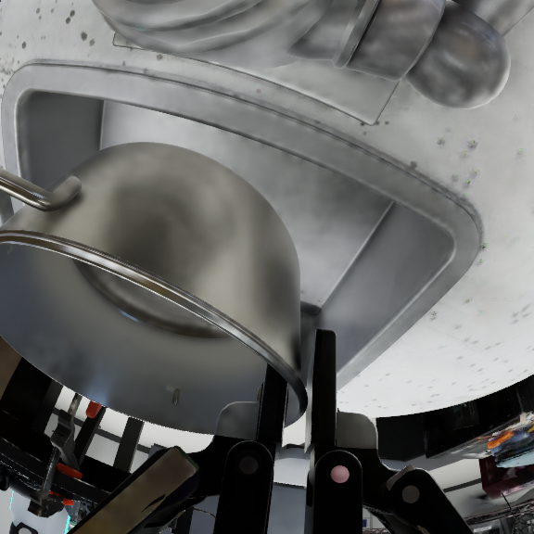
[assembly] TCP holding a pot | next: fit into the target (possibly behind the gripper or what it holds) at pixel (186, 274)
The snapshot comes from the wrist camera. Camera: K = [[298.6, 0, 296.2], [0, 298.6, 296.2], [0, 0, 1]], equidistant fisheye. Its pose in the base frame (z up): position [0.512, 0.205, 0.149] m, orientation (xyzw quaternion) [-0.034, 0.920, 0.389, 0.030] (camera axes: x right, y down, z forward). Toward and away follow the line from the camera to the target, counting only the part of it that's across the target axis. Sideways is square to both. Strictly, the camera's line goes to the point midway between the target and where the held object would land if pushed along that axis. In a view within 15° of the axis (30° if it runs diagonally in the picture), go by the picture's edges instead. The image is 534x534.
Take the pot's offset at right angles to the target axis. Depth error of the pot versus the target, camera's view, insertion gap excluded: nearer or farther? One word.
nearer
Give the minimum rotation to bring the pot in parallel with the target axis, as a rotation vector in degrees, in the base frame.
[5, 0, 0]
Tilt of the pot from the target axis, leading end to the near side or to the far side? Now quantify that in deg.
near side, 4°
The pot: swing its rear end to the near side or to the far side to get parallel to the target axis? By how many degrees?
near side, 4°
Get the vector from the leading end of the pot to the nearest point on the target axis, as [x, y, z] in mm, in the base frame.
[0.8, 19.9, 0.0]
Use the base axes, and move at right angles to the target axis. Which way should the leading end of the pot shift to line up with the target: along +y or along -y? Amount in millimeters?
+y, 19.9 mm
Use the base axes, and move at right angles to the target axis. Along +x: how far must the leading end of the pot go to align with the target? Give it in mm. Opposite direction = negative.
0.8
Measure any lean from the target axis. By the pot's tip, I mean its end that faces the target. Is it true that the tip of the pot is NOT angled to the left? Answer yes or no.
no
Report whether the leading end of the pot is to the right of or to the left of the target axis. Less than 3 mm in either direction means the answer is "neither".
left
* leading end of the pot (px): x=172, y=255
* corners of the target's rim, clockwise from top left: x=14, y=88, x=466, y=240, x=317, y=390, x=50, y=299
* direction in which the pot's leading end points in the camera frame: [0.08, -0.77, 0.64]
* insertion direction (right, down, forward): [0.08, -0.71, 0.70]
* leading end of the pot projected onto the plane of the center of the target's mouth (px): x=179, y=243
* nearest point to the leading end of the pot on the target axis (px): x=179, y=286
